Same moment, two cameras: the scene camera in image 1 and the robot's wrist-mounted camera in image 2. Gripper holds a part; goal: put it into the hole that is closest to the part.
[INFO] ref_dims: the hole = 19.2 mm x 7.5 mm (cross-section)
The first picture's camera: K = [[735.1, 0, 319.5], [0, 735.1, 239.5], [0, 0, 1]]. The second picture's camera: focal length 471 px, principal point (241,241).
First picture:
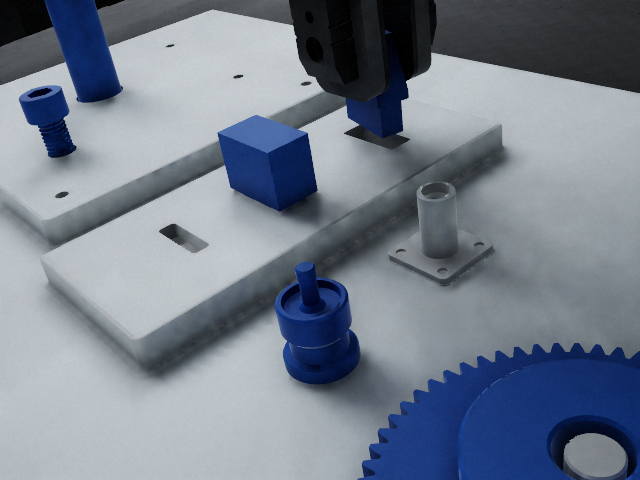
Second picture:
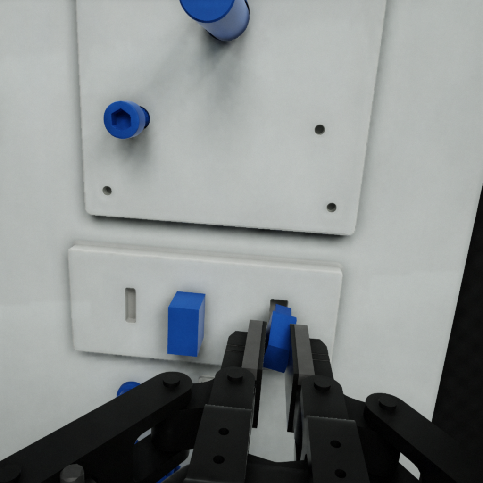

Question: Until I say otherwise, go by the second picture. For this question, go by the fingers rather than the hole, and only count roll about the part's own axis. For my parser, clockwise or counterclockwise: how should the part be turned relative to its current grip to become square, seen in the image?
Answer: counterclockwise
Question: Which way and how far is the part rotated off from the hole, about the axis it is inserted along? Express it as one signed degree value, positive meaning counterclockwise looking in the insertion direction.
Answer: -14°
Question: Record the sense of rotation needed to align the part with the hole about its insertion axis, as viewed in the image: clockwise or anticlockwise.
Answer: anticlockwise
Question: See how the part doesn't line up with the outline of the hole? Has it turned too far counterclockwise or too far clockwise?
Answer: clockwise
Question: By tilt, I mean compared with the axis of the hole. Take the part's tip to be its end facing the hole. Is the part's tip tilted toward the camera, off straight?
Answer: Yes.
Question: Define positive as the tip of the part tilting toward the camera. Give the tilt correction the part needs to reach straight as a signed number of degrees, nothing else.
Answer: -2
